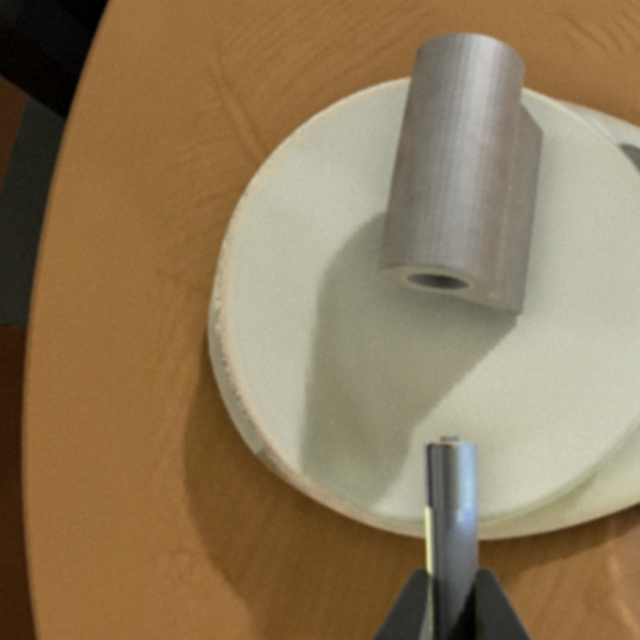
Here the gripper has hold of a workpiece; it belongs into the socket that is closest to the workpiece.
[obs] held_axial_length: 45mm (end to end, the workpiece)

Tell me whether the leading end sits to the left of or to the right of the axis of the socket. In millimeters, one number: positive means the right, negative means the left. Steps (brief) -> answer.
Leading end at [449, 436], socket at [436, 281]
Gap along the axis ≈ 26.7 mm
Pushed straight in, it lands at [467, 292]
Its miss has a component of 32.2 px to the right
Scale that way ≈ 5.63 px/mm
Offset = 32.2 / 5.63 = 5.7 mm
Final answer: 5.7
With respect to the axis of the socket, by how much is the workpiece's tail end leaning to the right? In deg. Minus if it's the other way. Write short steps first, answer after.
Leading end at [449, 436]
30 mm back along its center line: [451, 593]
If it were straight, that would be at [430, 591]
The difference has a component of 21.3 px to the right
At about 5.22 px/mm, that's 21.3 / 5.22 = 4.1 mm
Its tail end leans asin(4.1 / 30) = 8° that way, so its leading end points to the left
Final answer: 8
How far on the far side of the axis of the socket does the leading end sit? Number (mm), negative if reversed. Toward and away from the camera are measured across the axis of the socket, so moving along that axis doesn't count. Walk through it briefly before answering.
Leading end at [449, 436], socket at [436, 281]
Gap along the axis ≈ 26.7 mm
Pushed straight in, it lands at [467, 292]
Its miss has a component of 6.6 px further from the camera
Scale that way ≈ 1.09 px/mm
Offset = 6.6 / 1.09 = 6.1 mm
Final answer: 6.1
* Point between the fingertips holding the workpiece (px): [453, 590]
